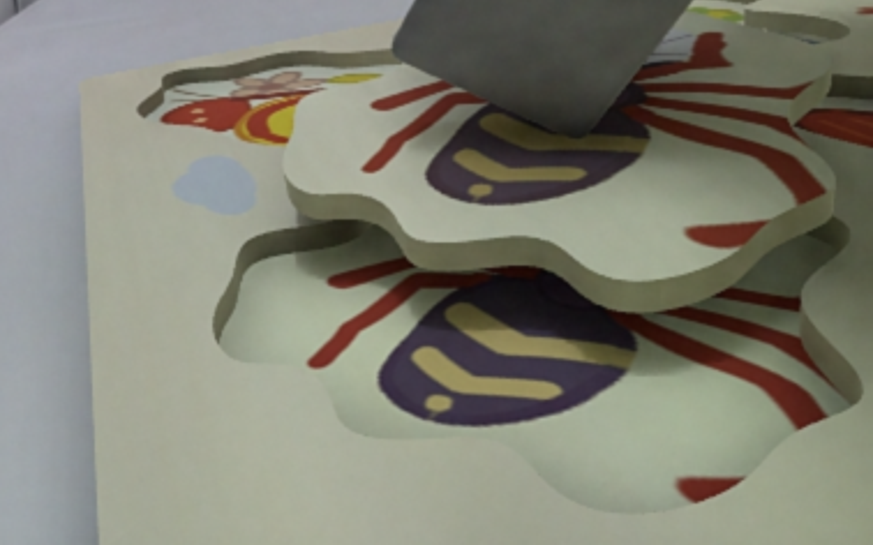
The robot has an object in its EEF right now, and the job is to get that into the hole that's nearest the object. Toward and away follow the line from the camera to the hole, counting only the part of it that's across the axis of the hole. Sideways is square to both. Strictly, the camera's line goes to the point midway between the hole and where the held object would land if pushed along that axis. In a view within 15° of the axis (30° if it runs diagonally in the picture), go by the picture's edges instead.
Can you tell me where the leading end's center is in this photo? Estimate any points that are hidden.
x=555, y=132
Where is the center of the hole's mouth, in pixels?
x=525, y=268
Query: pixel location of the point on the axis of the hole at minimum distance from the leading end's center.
x=521, y=202
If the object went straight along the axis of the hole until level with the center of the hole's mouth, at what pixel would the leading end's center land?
x=558, y=189
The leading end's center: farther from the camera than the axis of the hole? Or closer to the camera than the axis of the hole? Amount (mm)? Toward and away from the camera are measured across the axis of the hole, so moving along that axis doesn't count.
Farther, 20.1 mm
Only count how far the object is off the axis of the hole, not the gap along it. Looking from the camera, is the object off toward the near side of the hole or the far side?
Far side
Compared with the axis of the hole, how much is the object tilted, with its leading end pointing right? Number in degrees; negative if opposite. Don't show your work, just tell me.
0
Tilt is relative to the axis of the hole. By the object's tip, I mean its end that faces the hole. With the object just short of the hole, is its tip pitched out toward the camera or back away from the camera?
Back away from the camera
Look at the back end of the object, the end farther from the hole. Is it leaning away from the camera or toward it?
Toward it
